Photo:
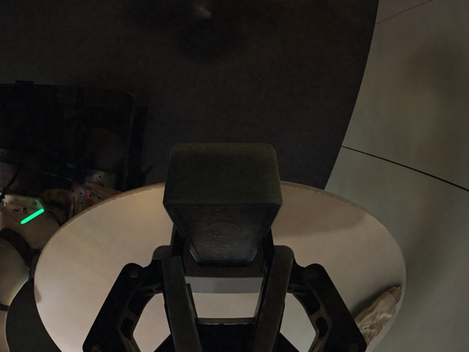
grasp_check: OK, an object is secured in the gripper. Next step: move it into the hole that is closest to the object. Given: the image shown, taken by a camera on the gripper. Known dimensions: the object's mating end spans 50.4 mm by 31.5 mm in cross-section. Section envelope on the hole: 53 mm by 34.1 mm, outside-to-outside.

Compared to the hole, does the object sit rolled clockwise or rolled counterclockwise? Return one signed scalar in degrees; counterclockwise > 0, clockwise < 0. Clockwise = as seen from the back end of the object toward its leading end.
0
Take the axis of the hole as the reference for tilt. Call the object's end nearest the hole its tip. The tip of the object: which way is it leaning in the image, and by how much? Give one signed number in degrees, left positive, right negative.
-2°
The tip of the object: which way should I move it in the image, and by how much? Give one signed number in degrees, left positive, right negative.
2°
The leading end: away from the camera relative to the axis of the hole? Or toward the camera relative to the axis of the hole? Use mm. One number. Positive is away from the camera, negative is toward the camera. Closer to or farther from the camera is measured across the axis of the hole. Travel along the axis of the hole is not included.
0.1
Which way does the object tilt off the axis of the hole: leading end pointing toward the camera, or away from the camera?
away
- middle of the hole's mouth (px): (223, 251)
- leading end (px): (224, 246)
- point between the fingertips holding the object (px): (223, 215)
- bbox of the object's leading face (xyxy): [198, 230, 250, 262]
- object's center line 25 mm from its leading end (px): (224, 239)
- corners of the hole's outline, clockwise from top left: (196, 235), (249, 237), (252, 267), (195, 266)
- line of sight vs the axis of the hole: 31°
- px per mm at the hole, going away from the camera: 0.9
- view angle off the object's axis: 14°
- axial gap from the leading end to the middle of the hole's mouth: 8.2 mm
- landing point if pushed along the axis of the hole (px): (223, 251)
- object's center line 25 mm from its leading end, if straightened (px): (226, 231)
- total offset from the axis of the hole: 0.3 mm
